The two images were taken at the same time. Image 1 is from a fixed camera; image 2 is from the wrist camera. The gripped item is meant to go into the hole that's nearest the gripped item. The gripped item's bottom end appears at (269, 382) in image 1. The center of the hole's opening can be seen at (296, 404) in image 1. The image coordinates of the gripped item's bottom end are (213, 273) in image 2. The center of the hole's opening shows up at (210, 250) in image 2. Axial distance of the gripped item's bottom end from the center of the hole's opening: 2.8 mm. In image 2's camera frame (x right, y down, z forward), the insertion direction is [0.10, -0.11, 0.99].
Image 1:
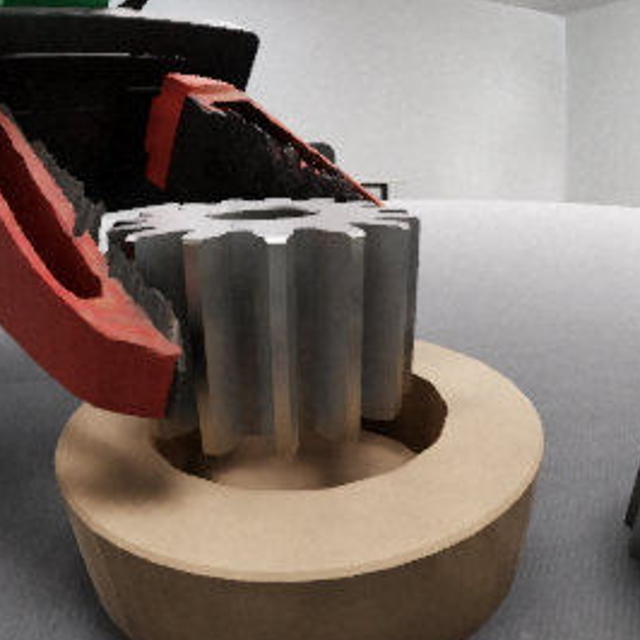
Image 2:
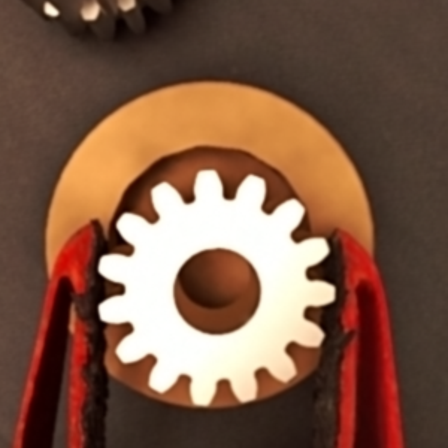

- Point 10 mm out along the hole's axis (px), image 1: (292, 340)
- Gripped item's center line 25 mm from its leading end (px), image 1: (262, 214)
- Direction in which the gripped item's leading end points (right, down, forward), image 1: [-0.01, 0.92, 0.39]
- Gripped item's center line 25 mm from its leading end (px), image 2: (216, 291)
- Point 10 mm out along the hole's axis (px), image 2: (211, 256)
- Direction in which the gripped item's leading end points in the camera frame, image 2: [0.10, -0.08, 0.99]
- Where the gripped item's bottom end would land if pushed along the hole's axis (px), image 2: (213, 271)
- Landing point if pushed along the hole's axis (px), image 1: (270, 399)

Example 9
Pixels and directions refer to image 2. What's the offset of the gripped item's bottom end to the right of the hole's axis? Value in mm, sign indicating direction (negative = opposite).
0.8

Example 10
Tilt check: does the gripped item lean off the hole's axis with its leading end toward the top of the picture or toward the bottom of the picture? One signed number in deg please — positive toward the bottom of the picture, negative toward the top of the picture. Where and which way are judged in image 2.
2

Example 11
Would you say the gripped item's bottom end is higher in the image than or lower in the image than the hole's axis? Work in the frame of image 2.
Lower

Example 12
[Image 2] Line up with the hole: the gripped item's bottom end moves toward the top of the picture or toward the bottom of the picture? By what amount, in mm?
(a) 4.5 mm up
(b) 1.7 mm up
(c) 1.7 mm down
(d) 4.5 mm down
a

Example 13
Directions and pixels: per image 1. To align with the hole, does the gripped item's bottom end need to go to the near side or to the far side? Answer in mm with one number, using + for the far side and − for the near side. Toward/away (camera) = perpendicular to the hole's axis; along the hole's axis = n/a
-2.5
